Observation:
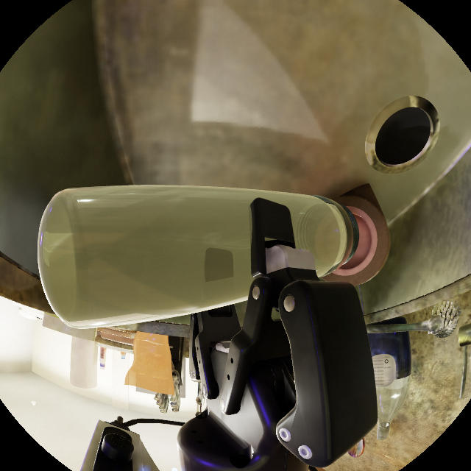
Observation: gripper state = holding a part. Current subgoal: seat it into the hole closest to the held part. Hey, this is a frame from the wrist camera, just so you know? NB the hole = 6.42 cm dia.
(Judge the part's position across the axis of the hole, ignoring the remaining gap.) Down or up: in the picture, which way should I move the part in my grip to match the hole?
down
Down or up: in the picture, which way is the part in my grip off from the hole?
up
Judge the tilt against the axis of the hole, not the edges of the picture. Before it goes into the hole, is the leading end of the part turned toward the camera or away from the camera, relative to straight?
toward
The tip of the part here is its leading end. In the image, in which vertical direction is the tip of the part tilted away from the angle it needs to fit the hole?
Up
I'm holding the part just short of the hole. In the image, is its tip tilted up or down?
Up
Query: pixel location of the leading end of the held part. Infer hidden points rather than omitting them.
[330, 234]
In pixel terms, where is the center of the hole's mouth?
[344, 240]
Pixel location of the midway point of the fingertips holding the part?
[237, 225]
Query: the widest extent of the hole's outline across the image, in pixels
58 px
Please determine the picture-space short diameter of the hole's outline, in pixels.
51 px
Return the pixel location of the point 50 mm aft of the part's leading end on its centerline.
[296, 238]
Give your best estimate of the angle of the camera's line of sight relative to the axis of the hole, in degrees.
21°
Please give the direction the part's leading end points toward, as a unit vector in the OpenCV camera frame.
[0.86, -0.06, 0.50]
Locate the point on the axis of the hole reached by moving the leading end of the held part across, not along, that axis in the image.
[331, 236]
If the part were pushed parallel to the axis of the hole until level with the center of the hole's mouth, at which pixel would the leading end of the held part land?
[343, 238]
